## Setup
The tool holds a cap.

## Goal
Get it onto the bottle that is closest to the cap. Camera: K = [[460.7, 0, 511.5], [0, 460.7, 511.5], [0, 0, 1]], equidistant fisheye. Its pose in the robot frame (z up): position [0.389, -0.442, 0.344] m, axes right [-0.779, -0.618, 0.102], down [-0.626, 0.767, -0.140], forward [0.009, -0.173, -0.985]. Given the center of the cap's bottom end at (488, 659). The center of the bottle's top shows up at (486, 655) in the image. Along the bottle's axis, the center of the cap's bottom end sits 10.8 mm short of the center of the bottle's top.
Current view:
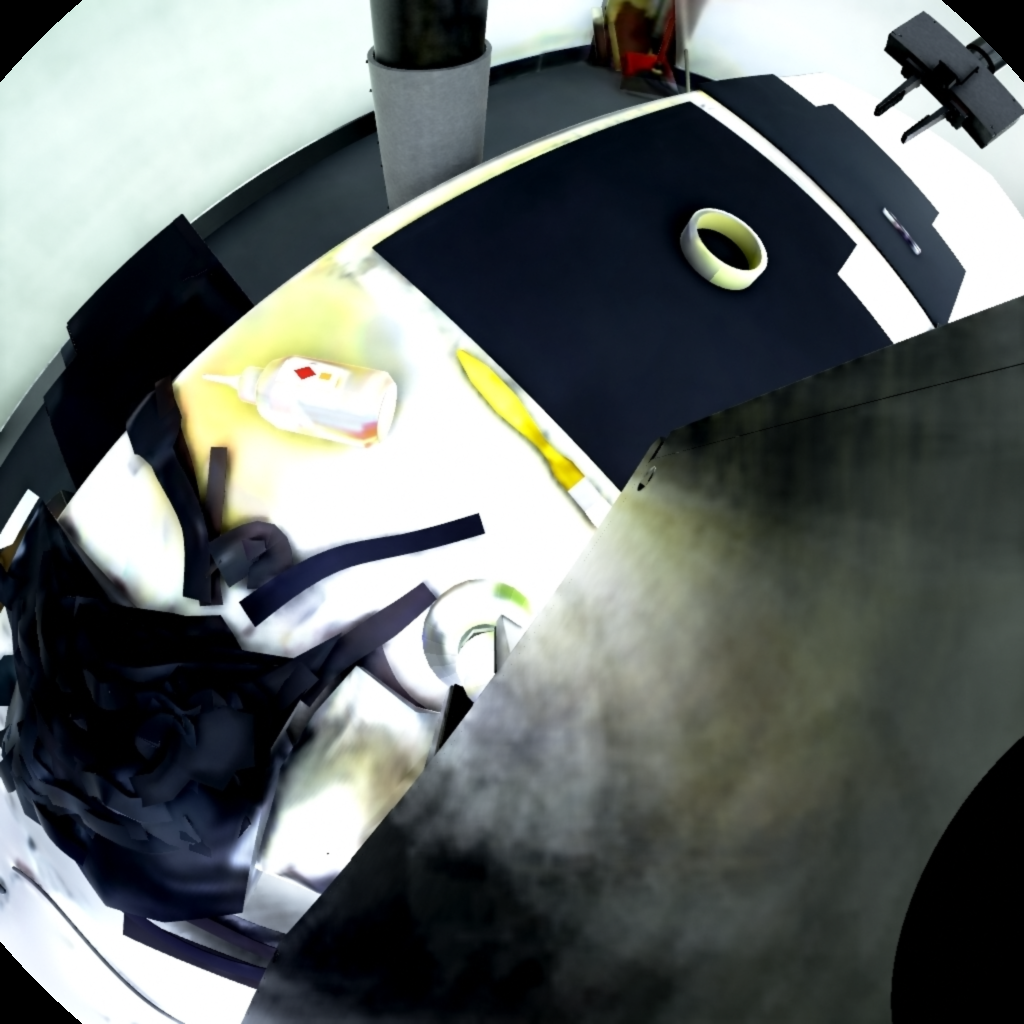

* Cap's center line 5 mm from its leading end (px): (491, 665)
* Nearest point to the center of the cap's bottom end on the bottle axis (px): (487, 659)
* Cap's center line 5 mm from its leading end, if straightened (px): (489, 661)
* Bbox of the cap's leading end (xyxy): [456, 629, 520, 686]

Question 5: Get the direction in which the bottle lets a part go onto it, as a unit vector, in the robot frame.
[0.00, 0.00, -1.00]

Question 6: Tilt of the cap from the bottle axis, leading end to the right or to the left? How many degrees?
Left, 11.4 degrees
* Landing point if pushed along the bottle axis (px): (487, 654)

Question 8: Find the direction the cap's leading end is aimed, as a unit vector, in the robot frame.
[0.37, -0.15, -0.92]
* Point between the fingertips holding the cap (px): (497, 669)

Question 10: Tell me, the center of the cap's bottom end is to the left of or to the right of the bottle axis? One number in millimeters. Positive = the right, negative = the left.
0

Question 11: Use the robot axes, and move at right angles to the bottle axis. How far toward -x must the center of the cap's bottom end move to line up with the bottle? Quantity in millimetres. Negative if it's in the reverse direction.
0

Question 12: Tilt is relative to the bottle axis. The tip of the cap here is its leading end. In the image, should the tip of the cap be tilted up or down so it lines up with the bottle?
down

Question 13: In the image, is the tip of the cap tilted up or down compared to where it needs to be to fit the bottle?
up
